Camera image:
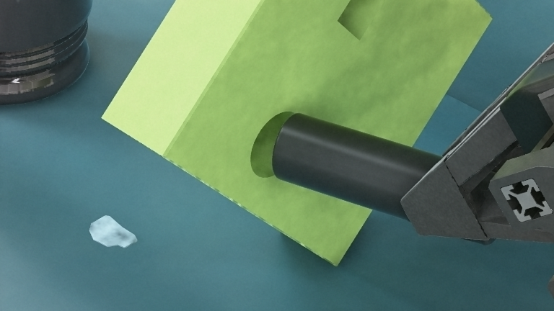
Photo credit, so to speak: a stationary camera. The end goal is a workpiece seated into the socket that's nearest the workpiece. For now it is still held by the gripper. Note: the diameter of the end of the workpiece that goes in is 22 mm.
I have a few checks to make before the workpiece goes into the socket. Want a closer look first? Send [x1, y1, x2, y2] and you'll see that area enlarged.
[210, 90, 430, 310]
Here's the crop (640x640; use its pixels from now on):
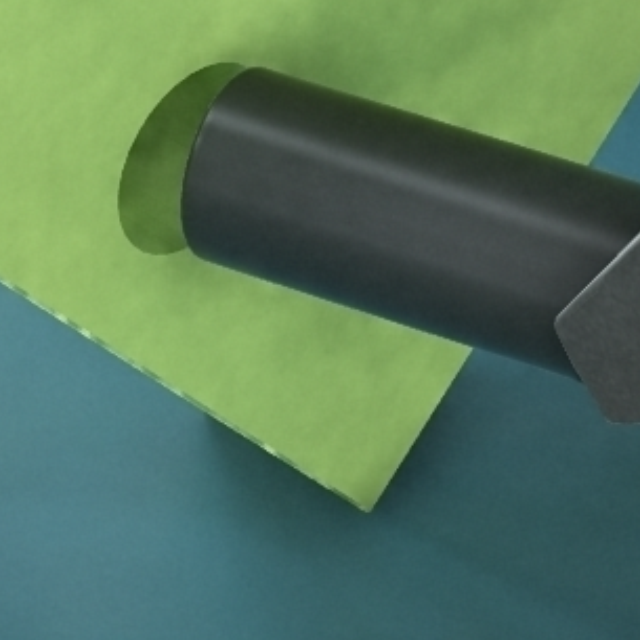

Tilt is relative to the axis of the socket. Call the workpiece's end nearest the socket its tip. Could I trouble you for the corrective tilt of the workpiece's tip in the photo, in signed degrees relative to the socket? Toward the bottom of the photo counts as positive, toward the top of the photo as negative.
-12°

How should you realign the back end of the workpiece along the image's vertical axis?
Tilt it down

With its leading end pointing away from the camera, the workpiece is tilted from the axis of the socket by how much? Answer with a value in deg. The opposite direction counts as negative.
-10

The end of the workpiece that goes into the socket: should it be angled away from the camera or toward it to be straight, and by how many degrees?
Away from the camera, 10°

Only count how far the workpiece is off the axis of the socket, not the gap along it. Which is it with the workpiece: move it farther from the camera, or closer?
Move it farther from the camera, 1.9 mm.

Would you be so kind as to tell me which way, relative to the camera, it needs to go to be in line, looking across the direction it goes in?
Away from the camera

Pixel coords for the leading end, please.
(227, 161)

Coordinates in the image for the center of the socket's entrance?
(194, 159)

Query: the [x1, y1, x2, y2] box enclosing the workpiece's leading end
[176, 64, 276, 258]

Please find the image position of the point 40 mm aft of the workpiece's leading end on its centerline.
(558, 265)

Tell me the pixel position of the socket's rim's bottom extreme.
(140, 250)

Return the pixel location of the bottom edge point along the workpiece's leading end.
(193, 257)

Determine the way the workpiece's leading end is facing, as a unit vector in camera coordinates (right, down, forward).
[-0.87, -0.28, 0.41]

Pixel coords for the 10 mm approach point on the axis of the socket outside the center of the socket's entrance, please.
(259, 197)

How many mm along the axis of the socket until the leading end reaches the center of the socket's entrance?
5.3 mm

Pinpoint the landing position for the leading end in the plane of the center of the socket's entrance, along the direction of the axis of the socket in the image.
(192, 141)

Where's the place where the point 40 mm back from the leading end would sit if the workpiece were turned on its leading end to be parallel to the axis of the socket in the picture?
(500, 321)
